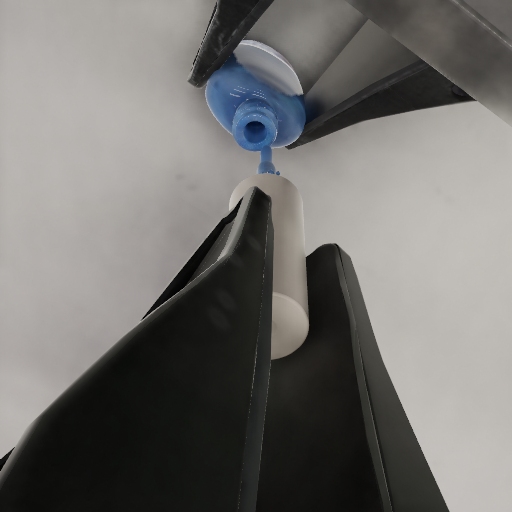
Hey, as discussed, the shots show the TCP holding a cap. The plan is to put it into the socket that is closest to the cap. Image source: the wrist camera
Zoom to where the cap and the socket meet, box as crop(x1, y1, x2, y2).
crop(180, 90, 290, 200)
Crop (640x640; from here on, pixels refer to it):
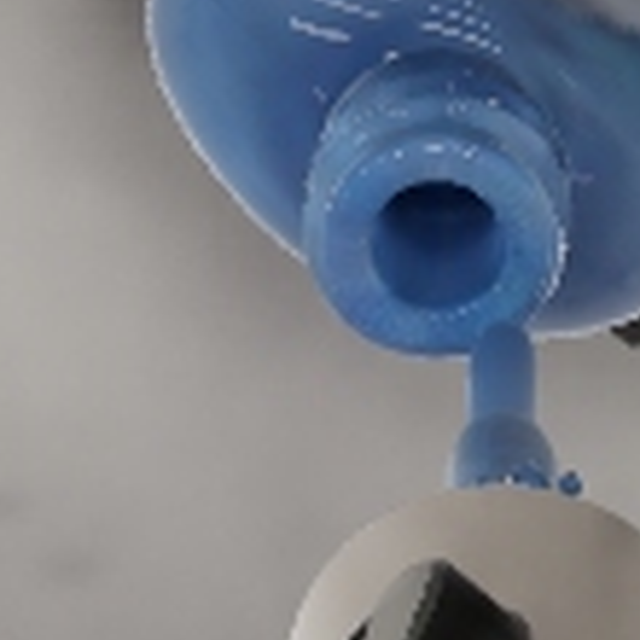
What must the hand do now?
Move the cap 3.3 mm to the left and 3.5 mm toward the viewer. Then slide it straight in.
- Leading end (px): [503, 333]
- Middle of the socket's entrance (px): [437, 247]
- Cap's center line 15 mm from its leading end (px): [502, 468]
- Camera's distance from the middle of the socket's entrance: 17.2 cm
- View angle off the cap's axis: 23 degrees
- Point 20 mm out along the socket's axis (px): [427, 424]
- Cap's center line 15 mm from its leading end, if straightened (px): [502, 469]
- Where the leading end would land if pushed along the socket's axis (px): [503, 319]
